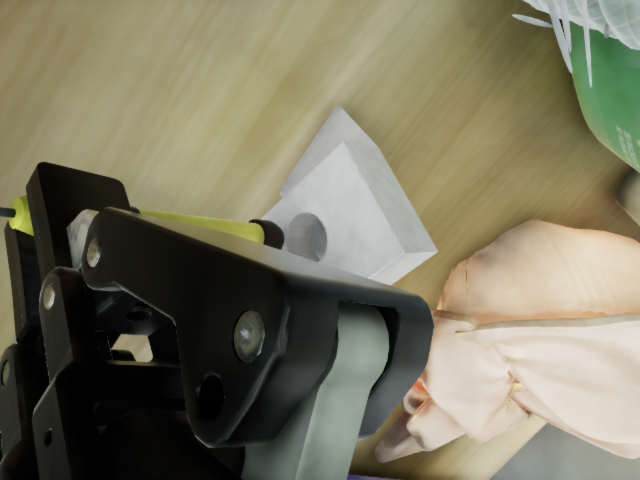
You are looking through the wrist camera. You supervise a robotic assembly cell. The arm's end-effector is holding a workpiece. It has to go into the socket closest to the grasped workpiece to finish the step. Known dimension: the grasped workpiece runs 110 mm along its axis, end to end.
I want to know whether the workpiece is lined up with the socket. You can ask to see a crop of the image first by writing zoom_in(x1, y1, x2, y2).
zoom_in(190, 140, 360, 310)
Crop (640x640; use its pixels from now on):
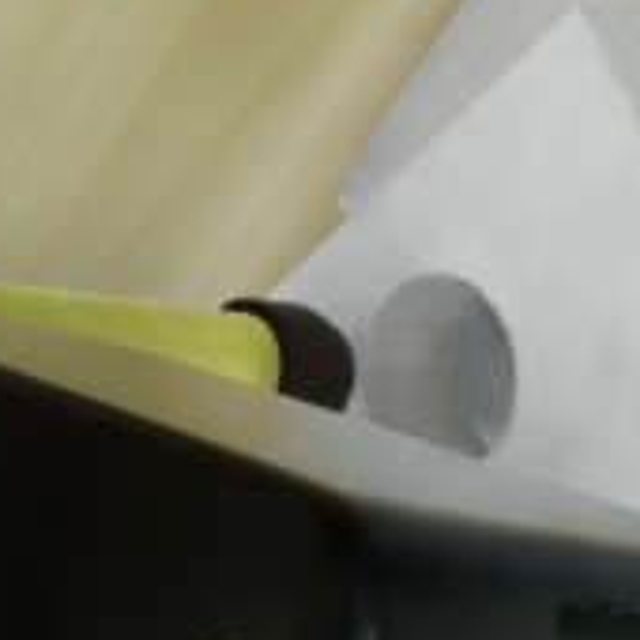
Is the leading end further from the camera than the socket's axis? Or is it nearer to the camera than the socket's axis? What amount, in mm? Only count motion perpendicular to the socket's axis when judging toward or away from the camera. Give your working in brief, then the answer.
Leading end at [312, 374], socket at [437, 375]
Gap along the axis ≈ 5.8 mm
Pushed straight in, it lands at [356, 373]
Its miss has a component of 80.6 px further from the camera
Scale that way ≈ 8.28 px/mm
Offset = 80.6 / 8.28 = 9.7 mm
Final answer: Further, 9.7 mm
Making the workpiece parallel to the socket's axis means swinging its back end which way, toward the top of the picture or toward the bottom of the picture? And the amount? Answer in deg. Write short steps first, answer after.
Leading end at [312, 374]
20 mm back along its center line: [152, 348]
If it were straight, that would be at [145, 376]
The difference has a component of 27.4 px toward the top of the picture
At about 12.07 px/mm, that's 27.4 / 12.07 = 2.3 mm
Its back end leans asin(2.3 / 20) = 7° that way, so its leading end points toward the bottom of the picture
Final answer: Down, 7 degrees
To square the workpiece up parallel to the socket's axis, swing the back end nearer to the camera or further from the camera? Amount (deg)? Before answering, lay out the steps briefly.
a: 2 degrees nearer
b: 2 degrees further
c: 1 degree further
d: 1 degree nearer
If it were straight, the workpiece would be seen about 44° from end-on
It's seen about 42° from end-on
Its back end leans 44 - 42 = 2° nearer to the camera, so its leading end points further from the camera
Final answer: b
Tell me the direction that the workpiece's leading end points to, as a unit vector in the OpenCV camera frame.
[0.60, 0.10, 0.79]
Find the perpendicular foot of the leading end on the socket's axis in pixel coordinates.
[393, 375]
